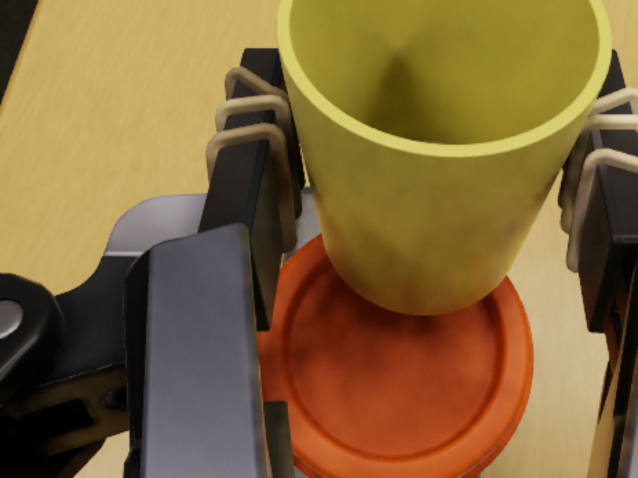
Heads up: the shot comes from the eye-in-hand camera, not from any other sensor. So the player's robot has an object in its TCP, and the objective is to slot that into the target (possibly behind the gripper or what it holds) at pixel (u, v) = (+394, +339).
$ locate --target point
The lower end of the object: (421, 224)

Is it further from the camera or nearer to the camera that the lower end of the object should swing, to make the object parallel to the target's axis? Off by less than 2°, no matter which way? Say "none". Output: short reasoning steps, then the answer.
If it were straight, the object would be seen about 24° from end-on
It's seen about 31° from end-on
Its back end leans 31 - 24 = 7° further from the camera, so its lower end points nearer to the camera
So: further
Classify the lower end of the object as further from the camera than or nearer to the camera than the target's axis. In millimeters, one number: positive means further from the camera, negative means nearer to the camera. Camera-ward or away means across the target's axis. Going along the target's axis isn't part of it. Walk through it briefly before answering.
Lower end at (421, 224), target at (394, 339)
Gap along the axis ≈ 7.7 mm
Pushed straight in, it lands at (418, 240)
Its miss has a component of 101.2 px further from the camera
Scale that way ≈ 5.26 px/mm
Offset = 101.2 / 5.26 = 19.2 mm
So: +19.2
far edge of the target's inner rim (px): (409, 236)
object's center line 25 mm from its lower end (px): (430, 144)
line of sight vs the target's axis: 16°
